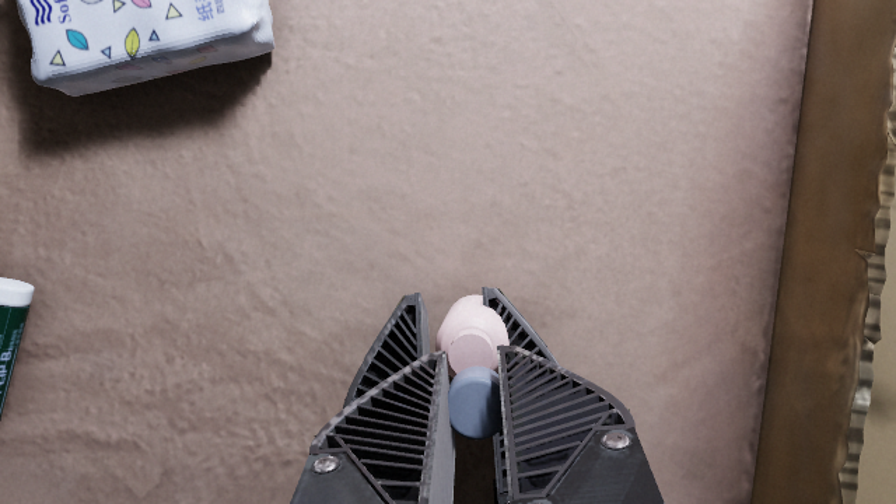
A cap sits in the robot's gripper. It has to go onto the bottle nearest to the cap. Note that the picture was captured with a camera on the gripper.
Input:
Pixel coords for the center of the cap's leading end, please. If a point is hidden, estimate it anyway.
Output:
[477, 394]

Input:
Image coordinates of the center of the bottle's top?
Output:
[470, 356]

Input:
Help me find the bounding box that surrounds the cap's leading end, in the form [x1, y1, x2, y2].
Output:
[448, 365, 507, 424]

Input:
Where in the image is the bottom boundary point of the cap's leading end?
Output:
[477, 424]

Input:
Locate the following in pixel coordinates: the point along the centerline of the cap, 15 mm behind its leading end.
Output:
[476, 409]

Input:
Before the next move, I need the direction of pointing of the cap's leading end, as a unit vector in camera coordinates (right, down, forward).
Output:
[0.07, -0.02, 1.00]

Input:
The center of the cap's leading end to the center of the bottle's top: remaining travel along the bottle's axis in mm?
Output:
Hard to tell from nearly end-on: roughly 0 to 16 mm. A look from the side would settle it.

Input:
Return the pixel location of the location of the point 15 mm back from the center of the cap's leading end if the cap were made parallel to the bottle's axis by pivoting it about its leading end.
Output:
[476, 409]

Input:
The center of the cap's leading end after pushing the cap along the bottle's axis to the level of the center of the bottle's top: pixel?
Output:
[477, 394]

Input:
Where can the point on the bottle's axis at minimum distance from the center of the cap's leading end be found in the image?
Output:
[470, 356]

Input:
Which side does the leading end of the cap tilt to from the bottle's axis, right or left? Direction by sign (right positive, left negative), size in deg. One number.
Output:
0.6

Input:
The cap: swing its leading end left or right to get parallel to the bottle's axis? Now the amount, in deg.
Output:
left, 0.6°

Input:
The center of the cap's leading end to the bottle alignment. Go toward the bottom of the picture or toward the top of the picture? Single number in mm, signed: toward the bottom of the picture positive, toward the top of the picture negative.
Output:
-9.8

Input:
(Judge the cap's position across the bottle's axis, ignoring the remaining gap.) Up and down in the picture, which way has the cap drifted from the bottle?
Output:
Down
